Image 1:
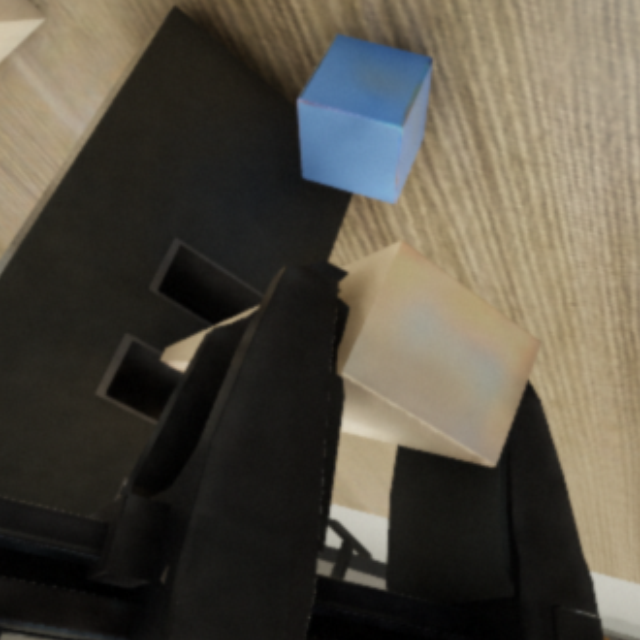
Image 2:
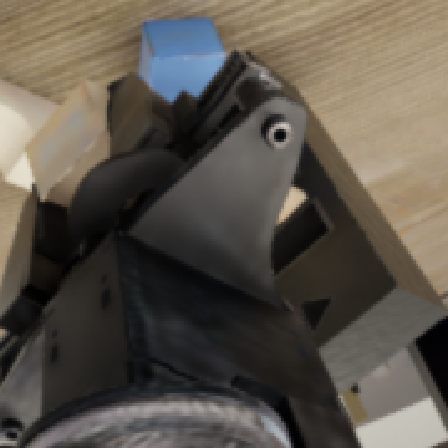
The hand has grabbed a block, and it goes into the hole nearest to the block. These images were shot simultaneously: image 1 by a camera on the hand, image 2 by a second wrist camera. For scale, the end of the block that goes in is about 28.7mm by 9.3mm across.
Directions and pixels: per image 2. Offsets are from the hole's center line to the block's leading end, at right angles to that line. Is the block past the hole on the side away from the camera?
Yes
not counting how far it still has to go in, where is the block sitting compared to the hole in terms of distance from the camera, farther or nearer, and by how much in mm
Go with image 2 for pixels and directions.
farther, 3.9 mm
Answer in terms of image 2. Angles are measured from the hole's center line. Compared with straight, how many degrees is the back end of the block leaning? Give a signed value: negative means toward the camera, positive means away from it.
-5°
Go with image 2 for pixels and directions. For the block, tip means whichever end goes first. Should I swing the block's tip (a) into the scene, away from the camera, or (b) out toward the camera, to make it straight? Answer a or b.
b
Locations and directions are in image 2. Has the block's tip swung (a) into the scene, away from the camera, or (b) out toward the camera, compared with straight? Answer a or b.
a
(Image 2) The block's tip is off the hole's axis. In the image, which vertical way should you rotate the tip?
Down
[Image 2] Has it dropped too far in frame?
No
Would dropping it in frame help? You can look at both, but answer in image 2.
Yes
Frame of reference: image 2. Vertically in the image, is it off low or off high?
High
